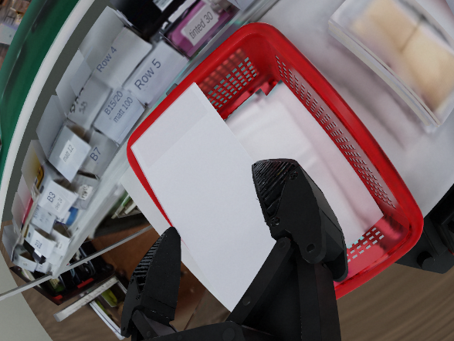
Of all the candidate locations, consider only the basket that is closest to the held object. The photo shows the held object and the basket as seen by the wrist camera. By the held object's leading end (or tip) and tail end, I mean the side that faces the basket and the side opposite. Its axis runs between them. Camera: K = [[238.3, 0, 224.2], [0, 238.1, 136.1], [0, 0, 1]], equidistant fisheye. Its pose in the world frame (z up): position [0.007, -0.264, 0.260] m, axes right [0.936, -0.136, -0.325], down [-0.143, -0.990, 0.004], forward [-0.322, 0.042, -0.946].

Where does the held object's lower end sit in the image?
[213, 201]

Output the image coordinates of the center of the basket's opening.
[267, 194]

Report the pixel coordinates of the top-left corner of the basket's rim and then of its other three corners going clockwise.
[132, 149], [257, 27], [418, 231], [266, 323]

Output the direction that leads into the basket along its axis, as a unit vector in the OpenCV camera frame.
[0.33, 0.00, 0.95]

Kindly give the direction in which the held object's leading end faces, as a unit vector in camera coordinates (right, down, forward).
[0.40, 0.11, 0.91]

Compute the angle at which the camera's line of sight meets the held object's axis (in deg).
27°

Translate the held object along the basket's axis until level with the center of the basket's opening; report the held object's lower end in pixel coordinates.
[221, 195]

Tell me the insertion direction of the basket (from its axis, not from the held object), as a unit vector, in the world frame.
[0.00, 0.00, -1.00]

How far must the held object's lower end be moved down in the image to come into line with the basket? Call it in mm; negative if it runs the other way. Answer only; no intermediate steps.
-3.4

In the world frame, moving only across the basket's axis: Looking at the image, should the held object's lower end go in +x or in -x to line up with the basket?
+x

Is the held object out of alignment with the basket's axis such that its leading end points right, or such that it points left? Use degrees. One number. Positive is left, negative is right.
-5

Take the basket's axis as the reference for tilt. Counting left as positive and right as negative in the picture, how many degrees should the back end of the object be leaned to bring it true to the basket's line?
-5°

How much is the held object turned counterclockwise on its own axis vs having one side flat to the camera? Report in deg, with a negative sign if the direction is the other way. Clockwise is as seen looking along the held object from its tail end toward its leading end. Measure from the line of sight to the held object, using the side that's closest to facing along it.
+18

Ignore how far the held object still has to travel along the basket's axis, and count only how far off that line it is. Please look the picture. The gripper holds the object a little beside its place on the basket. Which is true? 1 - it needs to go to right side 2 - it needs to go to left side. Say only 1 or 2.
1

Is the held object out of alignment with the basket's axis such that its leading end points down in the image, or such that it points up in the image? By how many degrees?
down, 7°

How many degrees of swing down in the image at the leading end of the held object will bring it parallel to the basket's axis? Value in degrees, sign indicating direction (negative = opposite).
-7

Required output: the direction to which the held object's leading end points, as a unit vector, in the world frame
[0.06, -0.13, -0.99]

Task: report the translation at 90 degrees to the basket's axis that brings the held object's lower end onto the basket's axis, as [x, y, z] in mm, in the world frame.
[39.2, -2.2, 0.0]
